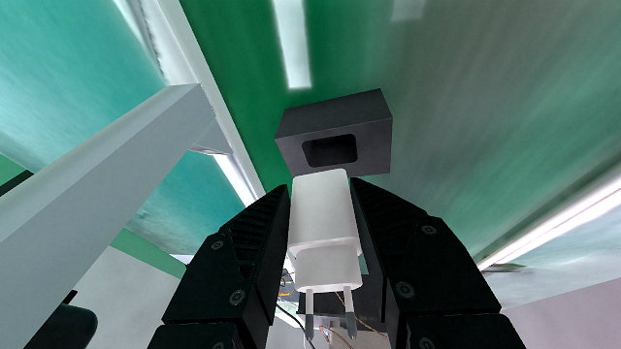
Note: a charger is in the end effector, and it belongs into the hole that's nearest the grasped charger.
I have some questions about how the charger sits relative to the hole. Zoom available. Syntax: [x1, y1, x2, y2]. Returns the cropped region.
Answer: [170, 49, 470, 349]
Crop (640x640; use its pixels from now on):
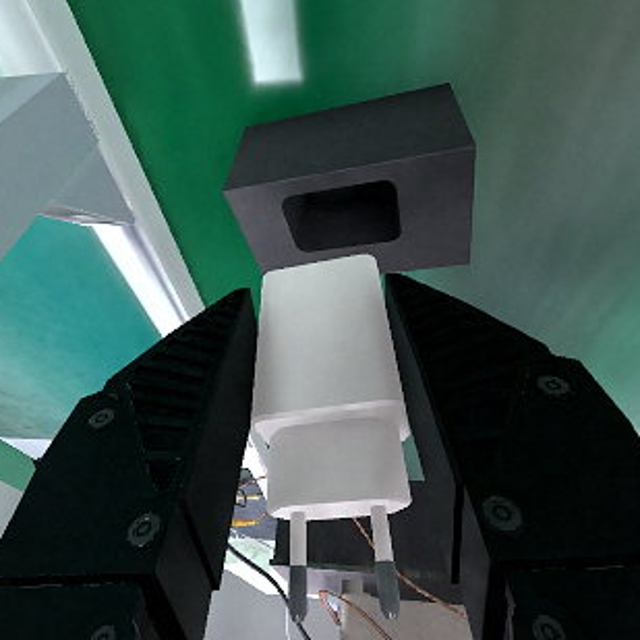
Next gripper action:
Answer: Swing the charger's rear end 5° to the left, pivoting on its leading end. Move the charger 6.3 mm to the right and 3.1 mm nearer to the camera. Then push it straight in.
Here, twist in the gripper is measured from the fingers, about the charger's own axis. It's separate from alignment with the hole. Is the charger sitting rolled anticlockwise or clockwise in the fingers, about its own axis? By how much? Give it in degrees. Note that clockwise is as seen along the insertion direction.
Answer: Anticlockwise, 7°
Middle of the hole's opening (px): (342, 219)
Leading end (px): (323, 284)
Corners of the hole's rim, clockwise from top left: (277, 198), (395, 177), (402, 239), (298, 253)
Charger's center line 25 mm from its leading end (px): (326, 344)
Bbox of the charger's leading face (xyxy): [259, 249, 382, 315]
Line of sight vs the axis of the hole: 40°
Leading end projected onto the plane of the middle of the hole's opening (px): (326, 225)
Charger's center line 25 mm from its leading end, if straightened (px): (320, 345)
